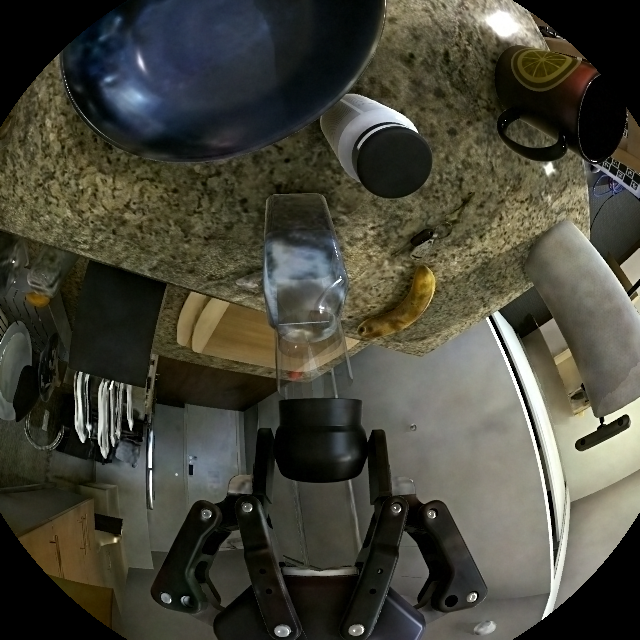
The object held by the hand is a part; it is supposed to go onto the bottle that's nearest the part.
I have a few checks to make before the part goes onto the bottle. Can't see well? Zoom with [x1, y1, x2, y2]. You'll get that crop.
[240, 330, 410, 500]
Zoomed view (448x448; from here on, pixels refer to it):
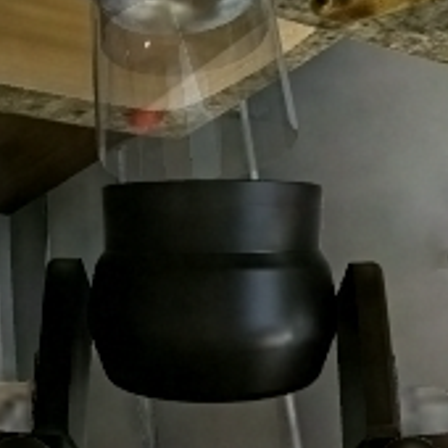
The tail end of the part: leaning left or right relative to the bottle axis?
Left
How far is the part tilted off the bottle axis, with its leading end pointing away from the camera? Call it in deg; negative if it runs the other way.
-11.0
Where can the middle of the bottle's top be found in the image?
(199, 156)
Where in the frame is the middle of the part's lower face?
(212, 189)
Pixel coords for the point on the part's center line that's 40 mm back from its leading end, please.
(213, 371)
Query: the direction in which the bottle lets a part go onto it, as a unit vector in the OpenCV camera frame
[-0.13, -0.82, 0.55]
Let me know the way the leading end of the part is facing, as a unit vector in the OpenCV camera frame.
[0.00, -0.92, 0.39]
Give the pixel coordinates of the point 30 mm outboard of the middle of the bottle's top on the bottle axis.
(217, 291)
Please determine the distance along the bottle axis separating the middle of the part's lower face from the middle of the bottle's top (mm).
7.7 mm
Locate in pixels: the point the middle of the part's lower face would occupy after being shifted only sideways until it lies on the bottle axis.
(204, 189)
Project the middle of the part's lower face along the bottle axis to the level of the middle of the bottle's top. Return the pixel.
(207, 156)
